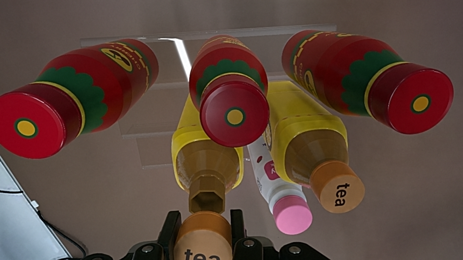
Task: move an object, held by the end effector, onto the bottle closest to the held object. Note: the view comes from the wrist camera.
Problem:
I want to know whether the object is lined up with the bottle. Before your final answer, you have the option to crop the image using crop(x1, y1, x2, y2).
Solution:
crop(150, 140, 270, 260)
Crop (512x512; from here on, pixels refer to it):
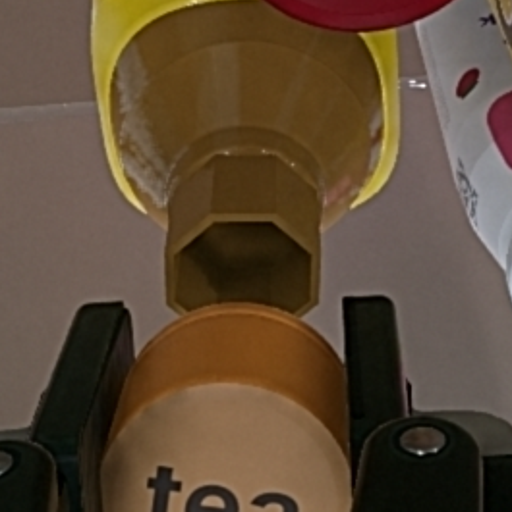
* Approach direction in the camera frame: [-0.06, -0.38, 0.92]
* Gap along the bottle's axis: 26.9 mm
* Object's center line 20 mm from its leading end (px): (225, 499)
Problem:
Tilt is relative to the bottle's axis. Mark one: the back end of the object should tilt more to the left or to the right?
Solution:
right
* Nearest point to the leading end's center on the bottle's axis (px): (238, 407)
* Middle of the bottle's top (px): (242, 278)
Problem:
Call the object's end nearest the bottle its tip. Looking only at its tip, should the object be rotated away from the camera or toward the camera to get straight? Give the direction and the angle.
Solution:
Toward the camera, 14°
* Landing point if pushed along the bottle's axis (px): (243, 279)
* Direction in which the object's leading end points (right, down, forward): [-0.01, -0.15, 0.99]
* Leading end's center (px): (239, 408)
